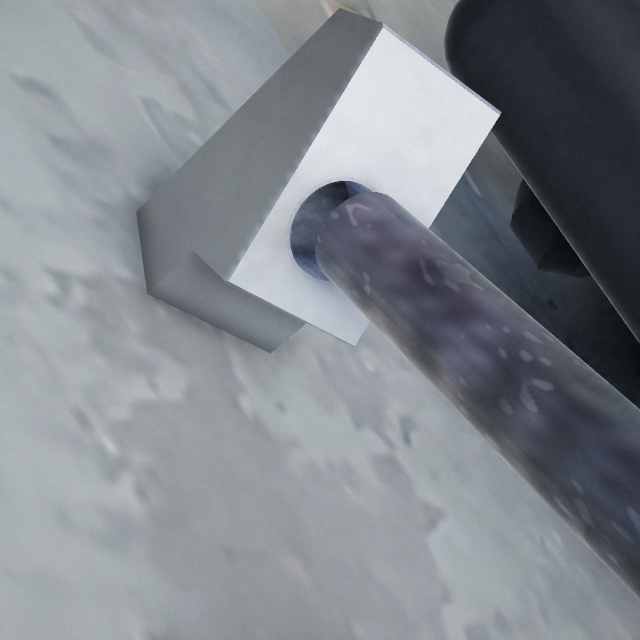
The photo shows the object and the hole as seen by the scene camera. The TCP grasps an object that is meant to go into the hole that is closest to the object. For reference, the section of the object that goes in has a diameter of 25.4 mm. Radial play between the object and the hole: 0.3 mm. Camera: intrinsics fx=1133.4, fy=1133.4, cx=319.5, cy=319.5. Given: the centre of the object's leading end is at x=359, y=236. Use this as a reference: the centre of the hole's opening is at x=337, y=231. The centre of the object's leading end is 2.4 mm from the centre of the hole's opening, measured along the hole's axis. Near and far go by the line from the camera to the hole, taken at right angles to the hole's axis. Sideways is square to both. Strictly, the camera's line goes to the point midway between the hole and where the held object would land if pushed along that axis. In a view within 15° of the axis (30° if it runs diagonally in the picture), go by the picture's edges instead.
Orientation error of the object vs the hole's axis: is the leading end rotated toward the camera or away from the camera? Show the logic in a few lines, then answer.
Leading end at x=359, y=236
50 mm back along its center line: x=471, y=343
If it were straight, that would be at x=467, y=312
The difference has a component of 24.4 px away from the camera
At about 3.52 px/mm, that's 24.4 / 3.52 = 6.9 mm
Its rear end leans asin(6.9 / 50) = 8° that way, so its leading end points toward the camera
Final answer: toward
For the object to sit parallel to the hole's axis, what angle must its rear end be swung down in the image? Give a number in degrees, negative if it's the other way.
-6
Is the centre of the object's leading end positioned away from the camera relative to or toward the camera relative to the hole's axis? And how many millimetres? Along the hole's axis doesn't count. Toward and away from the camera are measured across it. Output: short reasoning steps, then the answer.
Leading end at x=359, y=236, hole at x=337, y=231
Gap along the axis ≈ 2.4 mm
Pushed straight in, it lands at x=354, y=233
Its miss has a component of 15.0 px away from the camera
Scale that way ≈ 3.35 px/mm
Offset = 15.0 / 3.35 = 4.5 mm
Final answer: away, 4.5 mm
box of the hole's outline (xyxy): [290, 180, 384, 280]
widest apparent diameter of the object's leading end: 102 px
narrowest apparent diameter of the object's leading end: 75 px
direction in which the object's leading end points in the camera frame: [-0.46, -0.52, 0.72]
